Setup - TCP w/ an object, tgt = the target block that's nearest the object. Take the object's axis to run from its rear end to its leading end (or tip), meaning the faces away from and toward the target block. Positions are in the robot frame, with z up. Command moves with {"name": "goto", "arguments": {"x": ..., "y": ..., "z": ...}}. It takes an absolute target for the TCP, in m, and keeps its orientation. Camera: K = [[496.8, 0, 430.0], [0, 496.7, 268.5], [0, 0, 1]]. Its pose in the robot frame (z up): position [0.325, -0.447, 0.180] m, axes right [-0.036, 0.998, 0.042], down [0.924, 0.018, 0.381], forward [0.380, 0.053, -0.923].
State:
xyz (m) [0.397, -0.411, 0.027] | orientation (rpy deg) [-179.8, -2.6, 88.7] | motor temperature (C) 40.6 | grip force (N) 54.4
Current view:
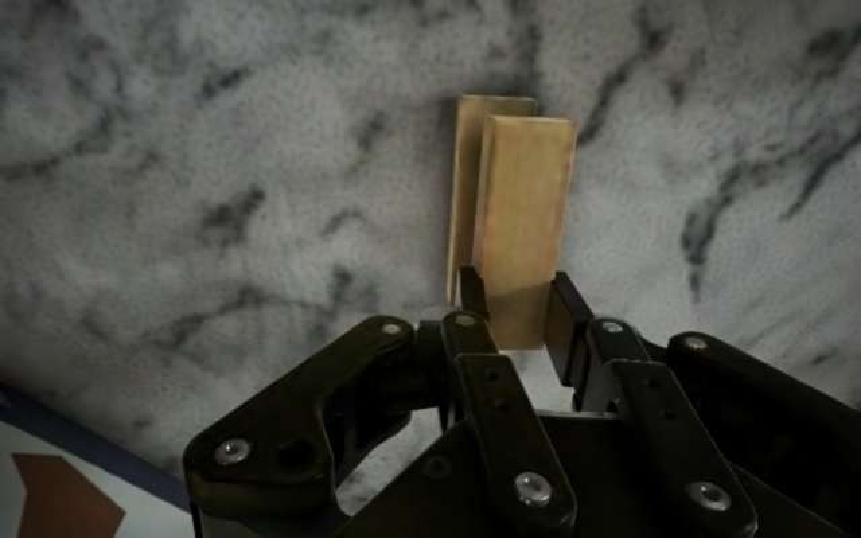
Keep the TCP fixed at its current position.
{"name": "goto", "arguments": {"x": 0.397, "y": -0.411, "z": 0.027}}
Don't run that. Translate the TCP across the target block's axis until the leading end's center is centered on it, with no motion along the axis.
{"name": "goto", "arguments": {"x": 0.393, "y": -0.417, "z": 0.027}}
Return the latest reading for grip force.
54.4 N
